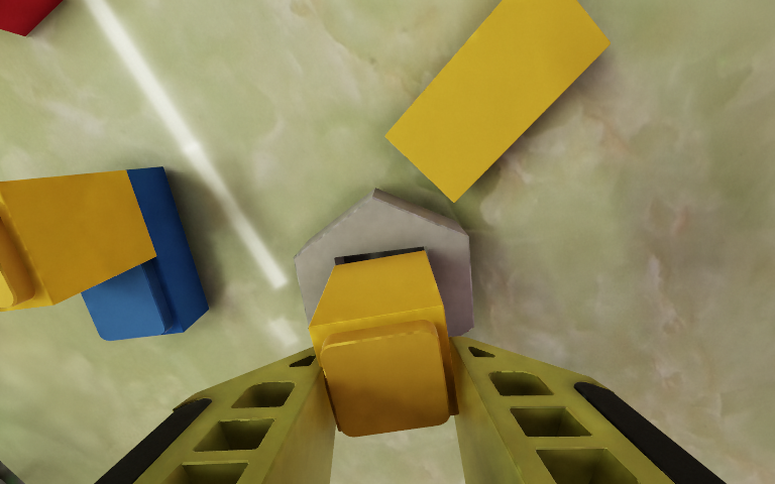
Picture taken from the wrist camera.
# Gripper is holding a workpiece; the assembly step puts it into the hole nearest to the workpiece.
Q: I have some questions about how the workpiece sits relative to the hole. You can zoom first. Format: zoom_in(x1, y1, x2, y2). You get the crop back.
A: zoom_in(270, 190, 500, 420)
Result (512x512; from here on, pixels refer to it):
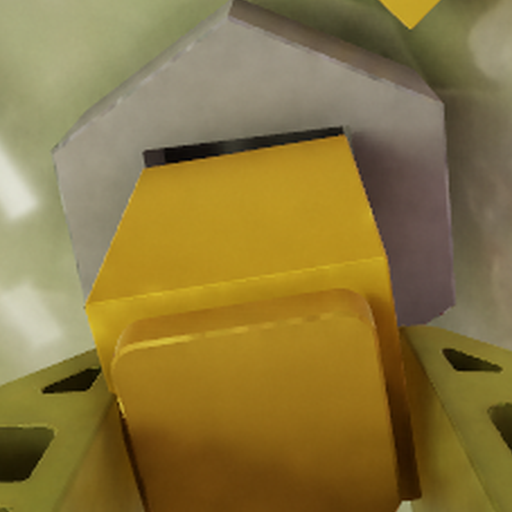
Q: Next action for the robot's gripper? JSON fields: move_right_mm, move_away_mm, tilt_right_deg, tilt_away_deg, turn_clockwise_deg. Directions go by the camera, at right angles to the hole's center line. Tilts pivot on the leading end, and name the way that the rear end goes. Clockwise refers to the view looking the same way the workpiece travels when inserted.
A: {"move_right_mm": -0.4, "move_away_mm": -0.3, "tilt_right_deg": -1, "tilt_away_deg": -1, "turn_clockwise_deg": 3}
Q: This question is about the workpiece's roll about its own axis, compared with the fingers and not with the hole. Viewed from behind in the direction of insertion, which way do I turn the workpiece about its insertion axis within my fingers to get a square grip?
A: Clockwise
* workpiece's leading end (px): (261, 242)
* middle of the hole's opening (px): (259, 232)
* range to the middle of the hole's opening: 12.0 cm
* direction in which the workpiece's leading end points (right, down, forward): [0.00, -0.30, 0.95]
